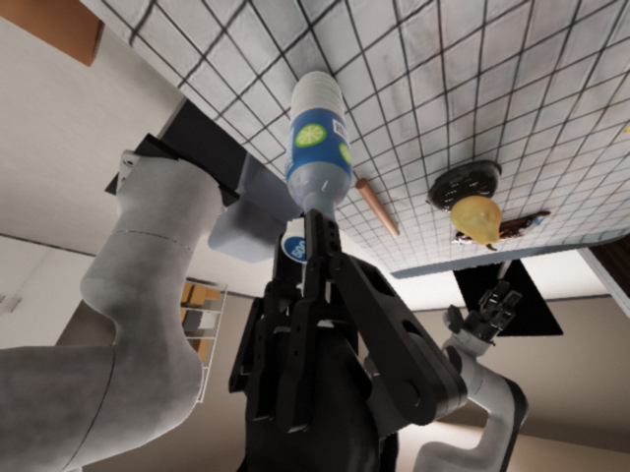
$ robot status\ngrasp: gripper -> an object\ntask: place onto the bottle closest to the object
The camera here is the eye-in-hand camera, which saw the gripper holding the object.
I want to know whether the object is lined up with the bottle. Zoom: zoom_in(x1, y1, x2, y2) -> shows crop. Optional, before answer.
zoom_in(260, 180, 360, 280)
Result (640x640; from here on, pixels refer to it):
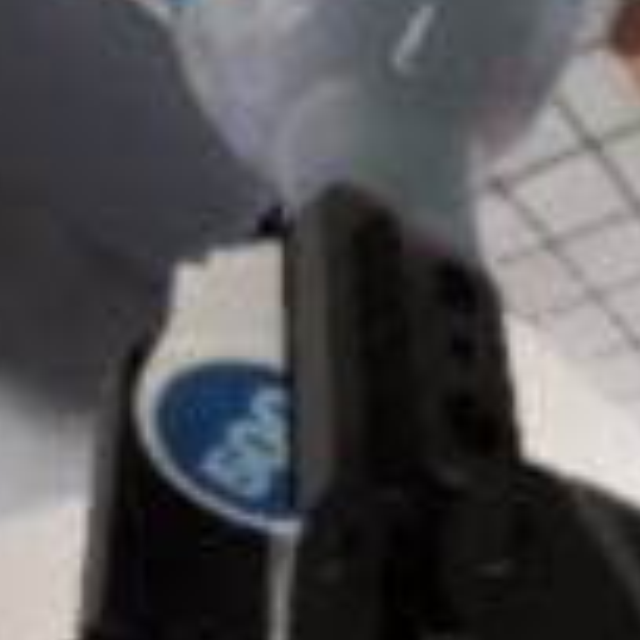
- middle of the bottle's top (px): (381, 263)
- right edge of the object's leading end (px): (428, 367)
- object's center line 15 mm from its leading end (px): (265, 432)
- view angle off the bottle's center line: 55.8 degrees
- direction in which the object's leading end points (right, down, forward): [0.24, -0.65, 0.72]
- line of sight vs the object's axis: 44.0 degrees
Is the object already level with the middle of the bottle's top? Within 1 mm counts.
no
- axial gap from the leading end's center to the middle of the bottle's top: 12.3 mm
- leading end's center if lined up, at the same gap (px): (383, 347)
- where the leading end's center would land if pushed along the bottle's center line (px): (302, 262)
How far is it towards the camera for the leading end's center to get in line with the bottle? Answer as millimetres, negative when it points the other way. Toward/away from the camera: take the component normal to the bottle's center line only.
-0.3
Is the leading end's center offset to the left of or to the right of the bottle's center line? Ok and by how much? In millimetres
left, 10.0 mm
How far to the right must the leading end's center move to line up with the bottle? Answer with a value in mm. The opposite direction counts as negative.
10.0
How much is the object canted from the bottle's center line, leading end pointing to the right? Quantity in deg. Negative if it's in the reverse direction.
14.3
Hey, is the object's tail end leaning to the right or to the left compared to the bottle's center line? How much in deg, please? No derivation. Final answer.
left, 14.3 degrees
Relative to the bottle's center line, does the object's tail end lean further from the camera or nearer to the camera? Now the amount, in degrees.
nearer, 18.5 degrees
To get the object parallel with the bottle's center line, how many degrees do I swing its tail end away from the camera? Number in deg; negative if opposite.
18.5
